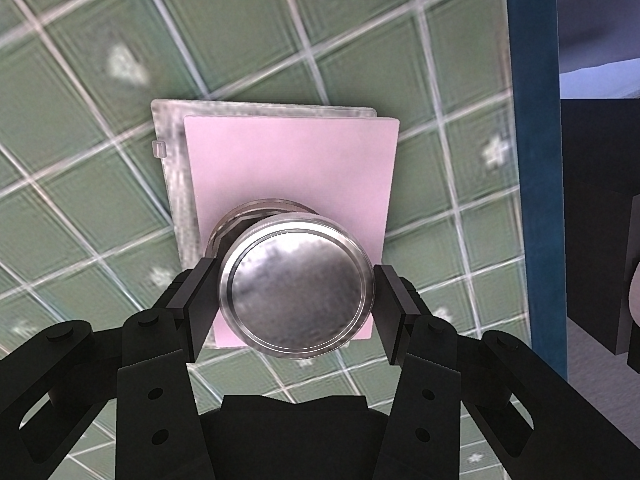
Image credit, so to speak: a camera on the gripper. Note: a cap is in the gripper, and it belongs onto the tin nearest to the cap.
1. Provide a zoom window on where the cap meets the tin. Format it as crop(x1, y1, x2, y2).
crop(0, 60, 350, 410)
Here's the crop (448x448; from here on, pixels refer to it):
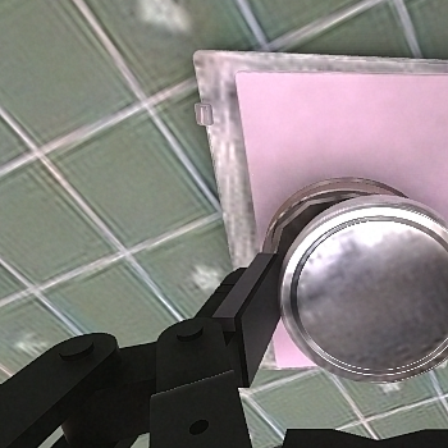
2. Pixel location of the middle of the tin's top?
[351, 271]
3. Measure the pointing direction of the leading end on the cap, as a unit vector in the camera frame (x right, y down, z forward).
[-0.06, -0.30, 0.95]
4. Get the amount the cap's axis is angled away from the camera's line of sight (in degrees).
26.3
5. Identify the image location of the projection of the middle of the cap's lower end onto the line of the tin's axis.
[348, 284]
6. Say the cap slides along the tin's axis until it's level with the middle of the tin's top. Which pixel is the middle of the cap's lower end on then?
[381, 275]
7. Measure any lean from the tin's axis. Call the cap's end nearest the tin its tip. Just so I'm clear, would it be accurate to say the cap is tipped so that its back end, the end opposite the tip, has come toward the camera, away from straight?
Yes
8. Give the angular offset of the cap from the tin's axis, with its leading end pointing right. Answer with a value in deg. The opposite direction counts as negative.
0.7
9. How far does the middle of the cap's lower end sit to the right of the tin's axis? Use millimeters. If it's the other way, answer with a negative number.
11.2
